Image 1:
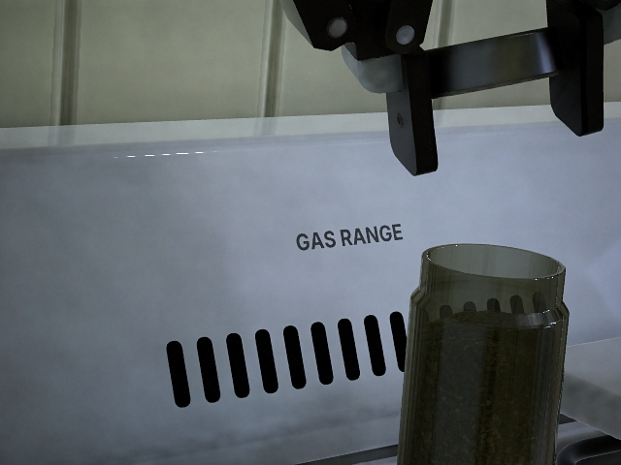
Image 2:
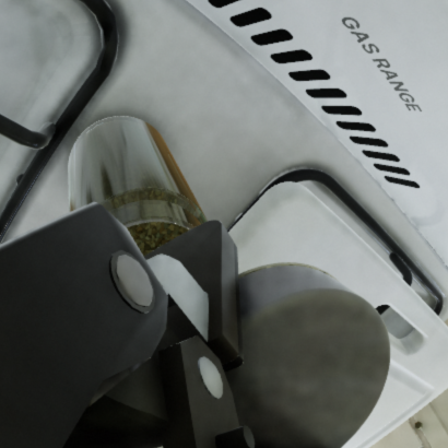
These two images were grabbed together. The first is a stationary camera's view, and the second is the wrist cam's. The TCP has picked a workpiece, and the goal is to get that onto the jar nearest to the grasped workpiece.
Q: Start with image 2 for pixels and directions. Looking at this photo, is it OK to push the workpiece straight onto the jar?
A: Not yet. Swing the workpiece's back end 8° left and 15° away from the camera, pivoting on its leading end. Move the workpiece 18.9 mm left and 4.4 mm away from the camera. Then slide it straight on.
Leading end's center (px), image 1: (485, 87)
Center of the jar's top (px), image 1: (493, 260)
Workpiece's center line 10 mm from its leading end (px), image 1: (479, 53)
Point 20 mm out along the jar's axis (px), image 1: (500, 190)
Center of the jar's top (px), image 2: (150, 277)
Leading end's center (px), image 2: (268, 364)
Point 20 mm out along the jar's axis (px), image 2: (164, 325)
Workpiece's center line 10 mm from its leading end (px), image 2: (290, 391)
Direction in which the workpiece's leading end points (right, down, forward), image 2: [-0.40, -0.46, 0.79]
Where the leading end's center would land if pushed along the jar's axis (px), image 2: (207, 242)
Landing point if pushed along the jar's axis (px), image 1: (470, 243)

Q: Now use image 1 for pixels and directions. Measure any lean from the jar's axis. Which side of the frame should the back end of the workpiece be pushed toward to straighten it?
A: Right

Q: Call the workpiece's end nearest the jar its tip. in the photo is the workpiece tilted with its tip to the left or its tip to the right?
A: right
